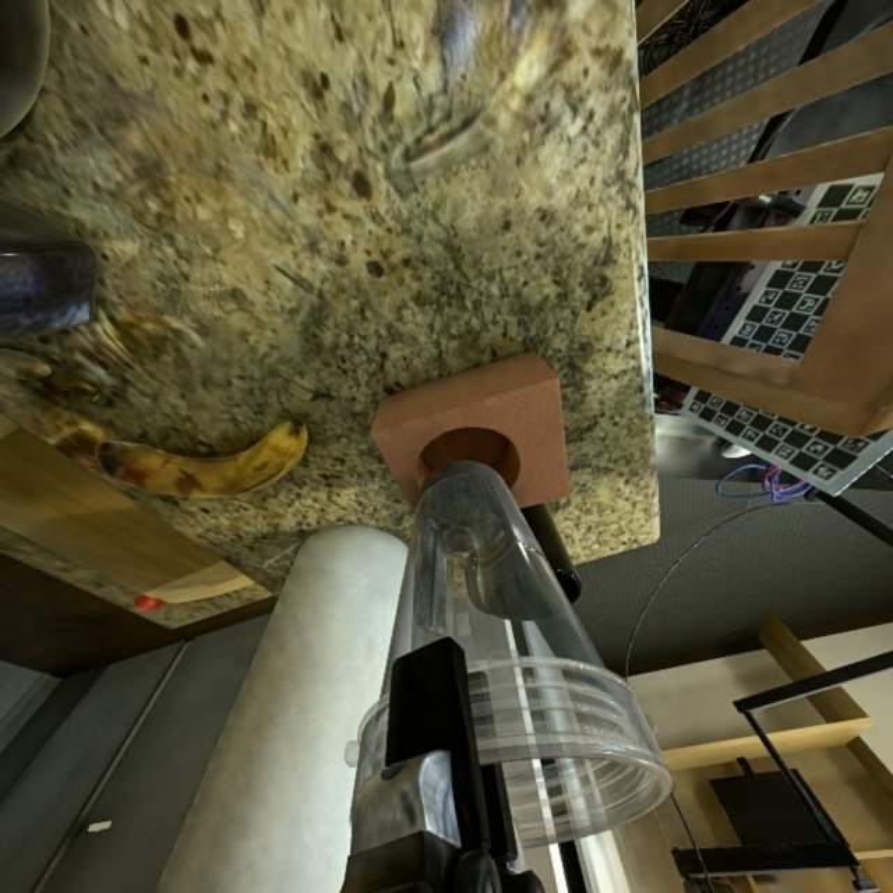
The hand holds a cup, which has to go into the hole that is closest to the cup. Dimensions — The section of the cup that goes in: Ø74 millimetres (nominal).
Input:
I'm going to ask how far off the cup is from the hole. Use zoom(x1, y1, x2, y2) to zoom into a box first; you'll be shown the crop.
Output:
zoom(180, 343, 730, 893)
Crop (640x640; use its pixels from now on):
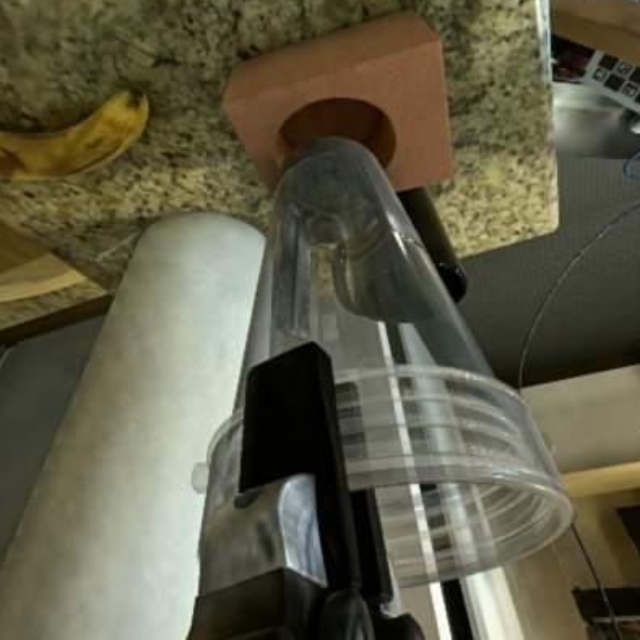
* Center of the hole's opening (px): (335, 149)
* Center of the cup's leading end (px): (328, 179)
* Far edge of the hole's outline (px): (341, 192)
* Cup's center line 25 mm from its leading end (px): (332, 204)
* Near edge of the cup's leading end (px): (322, 136)
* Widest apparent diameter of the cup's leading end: 101 px
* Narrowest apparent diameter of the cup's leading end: 80 px
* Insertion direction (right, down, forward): [-0.05, -0.57, 0.82]
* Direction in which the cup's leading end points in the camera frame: [-0.05, -0.48, 0.88]
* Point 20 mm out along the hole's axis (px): (338, 171)
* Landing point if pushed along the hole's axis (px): (327, 172)
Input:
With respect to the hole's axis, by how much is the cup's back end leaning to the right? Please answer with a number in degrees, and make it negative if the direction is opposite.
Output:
1.1
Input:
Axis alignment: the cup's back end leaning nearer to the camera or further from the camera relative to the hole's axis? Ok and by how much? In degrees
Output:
Nearer, 5.9 degrees
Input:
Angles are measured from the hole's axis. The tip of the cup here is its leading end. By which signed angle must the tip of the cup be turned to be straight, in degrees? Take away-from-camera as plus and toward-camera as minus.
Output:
-5.9°
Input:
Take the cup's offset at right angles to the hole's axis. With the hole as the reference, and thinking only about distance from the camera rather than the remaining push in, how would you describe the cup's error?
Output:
Further from the camera than the target
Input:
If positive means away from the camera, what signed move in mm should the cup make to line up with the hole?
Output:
-19.0 mm
